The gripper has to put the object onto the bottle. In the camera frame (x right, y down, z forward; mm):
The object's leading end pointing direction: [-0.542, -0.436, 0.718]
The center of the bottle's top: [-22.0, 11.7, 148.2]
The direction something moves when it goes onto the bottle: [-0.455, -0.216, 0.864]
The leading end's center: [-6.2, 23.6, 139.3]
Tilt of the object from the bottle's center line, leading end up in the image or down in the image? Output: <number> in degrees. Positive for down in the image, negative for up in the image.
-14
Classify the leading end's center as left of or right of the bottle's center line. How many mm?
Right, 9 mm
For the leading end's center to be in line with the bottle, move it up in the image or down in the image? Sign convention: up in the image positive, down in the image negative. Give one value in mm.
+9
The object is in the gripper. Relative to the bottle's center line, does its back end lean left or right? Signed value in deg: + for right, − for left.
+7
